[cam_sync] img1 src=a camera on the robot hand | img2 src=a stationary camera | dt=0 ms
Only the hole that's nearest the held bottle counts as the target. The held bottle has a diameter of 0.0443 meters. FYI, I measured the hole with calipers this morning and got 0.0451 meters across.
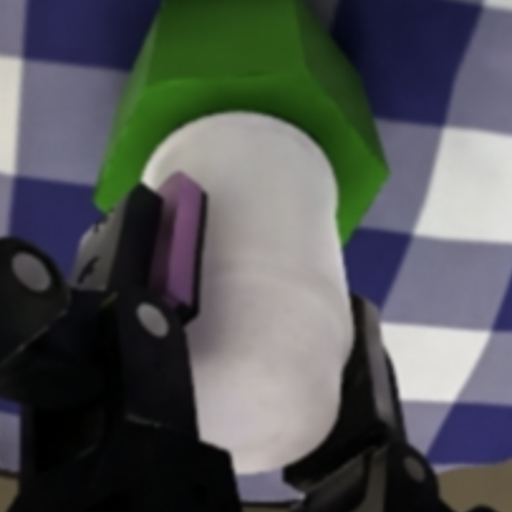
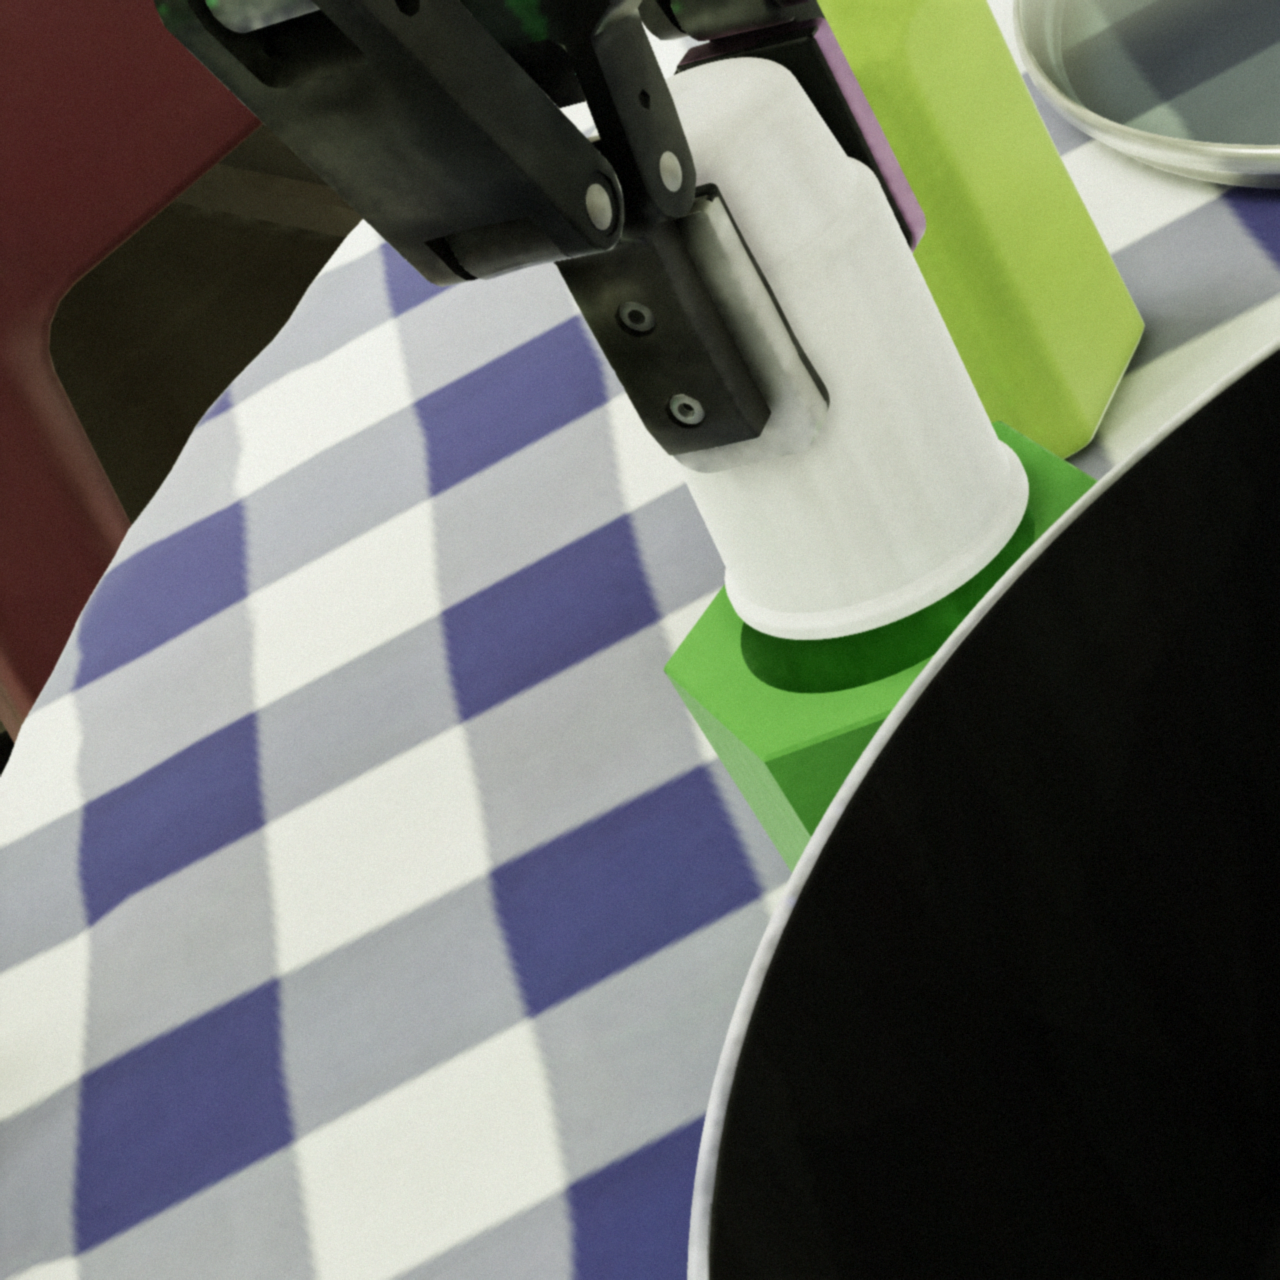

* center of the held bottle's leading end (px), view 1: [238, 198]
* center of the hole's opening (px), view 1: [239, 191]
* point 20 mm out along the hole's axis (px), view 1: [240, 243]
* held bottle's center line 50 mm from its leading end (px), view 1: [239, 342]
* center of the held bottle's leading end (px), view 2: [878, 539]
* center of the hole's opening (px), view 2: [885, 581]
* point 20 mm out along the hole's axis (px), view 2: [822, 472]
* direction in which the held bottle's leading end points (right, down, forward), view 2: [0.40, 0.77, 0.50]
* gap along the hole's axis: 6.1 mm
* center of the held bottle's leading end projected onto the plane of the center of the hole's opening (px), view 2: [897, 572]
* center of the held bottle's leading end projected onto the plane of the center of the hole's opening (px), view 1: [238, 184]
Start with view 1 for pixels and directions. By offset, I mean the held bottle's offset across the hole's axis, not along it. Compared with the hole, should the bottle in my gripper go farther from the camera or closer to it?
It should go farther from the camera.
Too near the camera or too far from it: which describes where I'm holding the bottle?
Too near the camera.
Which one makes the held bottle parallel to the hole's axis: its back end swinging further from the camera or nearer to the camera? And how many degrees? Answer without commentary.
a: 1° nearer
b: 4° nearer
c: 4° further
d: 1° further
c
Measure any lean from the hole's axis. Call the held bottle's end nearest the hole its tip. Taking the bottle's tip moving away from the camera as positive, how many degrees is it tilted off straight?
4°
